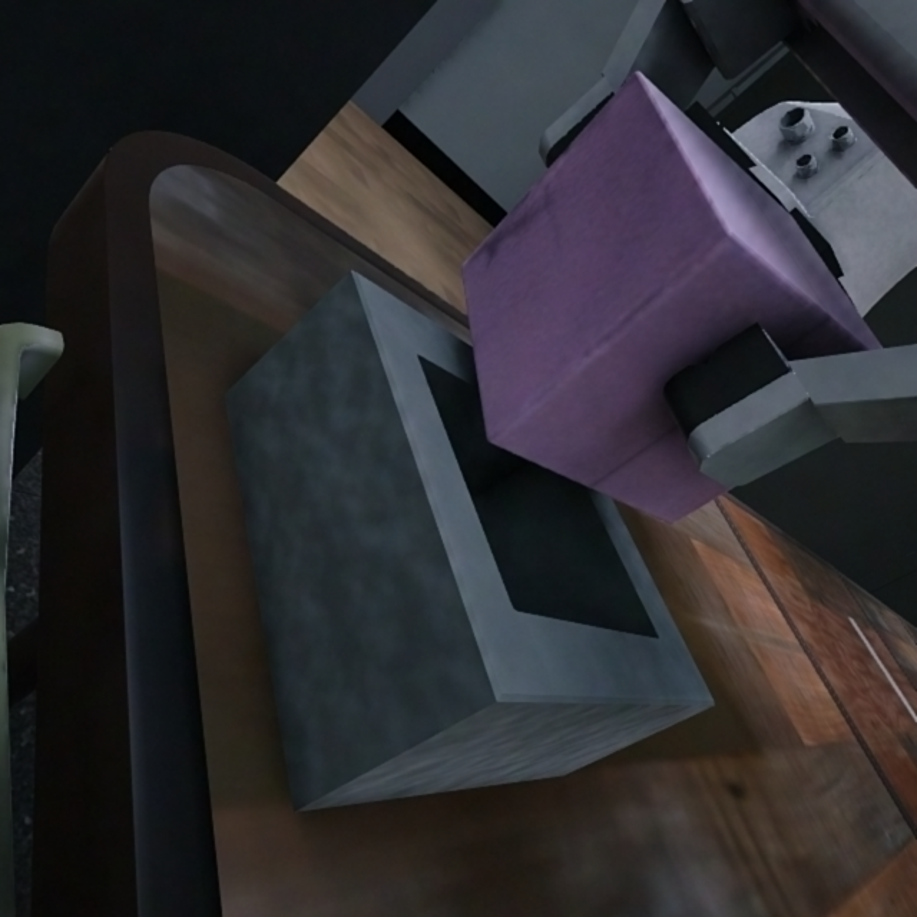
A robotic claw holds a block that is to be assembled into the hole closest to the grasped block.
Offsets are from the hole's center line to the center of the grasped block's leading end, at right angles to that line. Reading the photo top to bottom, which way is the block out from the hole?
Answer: Toward the top
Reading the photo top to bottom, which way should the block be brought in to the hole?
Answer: Toward the bottom
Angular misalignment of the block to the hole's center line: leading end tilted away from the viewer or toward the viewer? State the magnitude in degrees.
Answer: 12° away
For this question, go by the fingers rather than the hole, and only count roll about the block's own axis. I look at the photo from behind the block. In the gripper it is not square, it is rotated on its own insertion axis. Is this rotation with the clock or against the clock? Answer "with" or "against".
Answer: with
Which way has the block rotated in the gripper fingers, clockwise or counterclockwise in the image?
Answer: Clockwise
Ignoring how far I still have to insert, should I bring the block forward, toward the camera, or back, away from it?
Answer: I should bring it forward.
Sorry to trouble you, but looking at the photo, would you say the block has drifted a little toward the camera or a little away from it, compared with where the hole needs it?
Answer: away
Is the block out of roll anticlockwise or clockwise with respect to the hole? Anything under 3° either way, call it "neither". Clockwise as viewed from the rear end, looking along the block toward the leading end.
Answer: Clockwise
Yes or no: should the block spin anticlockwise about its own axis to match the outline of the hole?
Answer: Yes
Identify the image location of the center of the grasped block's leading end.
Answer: [563, 394]
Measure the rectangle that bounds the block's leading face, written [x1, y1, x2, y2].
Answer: [459, 266, 671, 526]
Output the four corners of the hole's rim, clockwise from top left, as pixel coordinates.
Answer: [416, 353], [560, 436], [659, 639], [513, 611]
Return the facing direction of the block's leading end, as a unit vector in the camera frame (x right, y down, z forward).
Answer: [-0.61, 0.54, 0.58]
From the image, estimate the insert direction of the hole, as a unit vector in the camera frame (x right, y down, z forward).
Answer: [-0.73, 0.55, 0.40]
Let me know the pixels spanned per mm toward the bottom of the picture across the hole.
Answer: 5.4
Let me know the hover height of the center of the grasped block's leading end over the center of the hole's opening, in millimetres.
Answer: 9.8
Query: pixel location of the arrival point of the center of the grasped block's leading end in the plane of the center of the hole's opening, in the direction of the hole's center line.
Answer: [527, 421]
